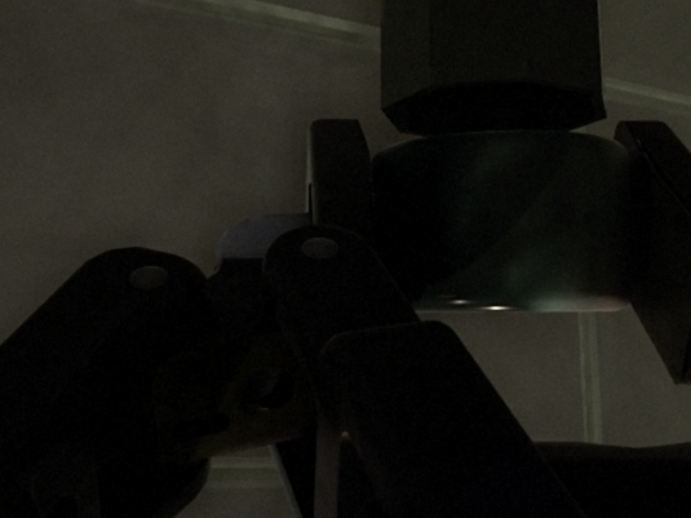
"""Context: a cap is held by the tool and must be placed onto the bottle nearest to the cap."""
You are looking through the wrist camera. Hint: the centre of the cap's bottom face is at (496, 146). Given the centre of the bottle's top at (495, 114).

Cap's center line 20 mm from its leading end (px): (500, 288)
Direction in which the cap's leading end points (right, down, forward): [0.00, -0.99, 0.11]
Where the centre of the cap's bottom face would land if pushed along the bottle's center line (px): (495, 125)
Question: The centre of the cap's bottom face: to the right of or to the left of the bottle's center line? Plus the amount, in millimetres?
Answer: Left, 0.1 mm
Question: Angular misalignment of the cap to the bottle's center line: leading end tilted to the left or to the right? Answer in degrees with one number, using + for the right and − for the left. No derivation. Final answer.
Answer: 0
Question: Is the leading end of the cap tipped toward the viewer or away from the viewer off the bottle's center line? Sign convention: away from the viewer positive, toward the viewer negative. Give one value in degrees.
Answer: -7
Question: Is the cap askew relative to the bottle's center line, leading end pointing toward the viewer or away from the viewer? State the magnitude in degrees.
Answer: Toward, 7 deg
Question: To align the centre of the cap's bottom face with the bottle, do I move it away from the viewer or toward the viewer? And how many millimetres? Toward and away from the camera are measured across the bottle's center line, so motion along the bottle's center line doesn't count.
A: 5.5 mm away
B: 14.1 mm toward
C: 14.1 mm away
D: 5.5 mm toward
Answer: D
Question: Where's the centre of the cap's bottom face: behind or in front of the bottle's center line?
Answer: Behind
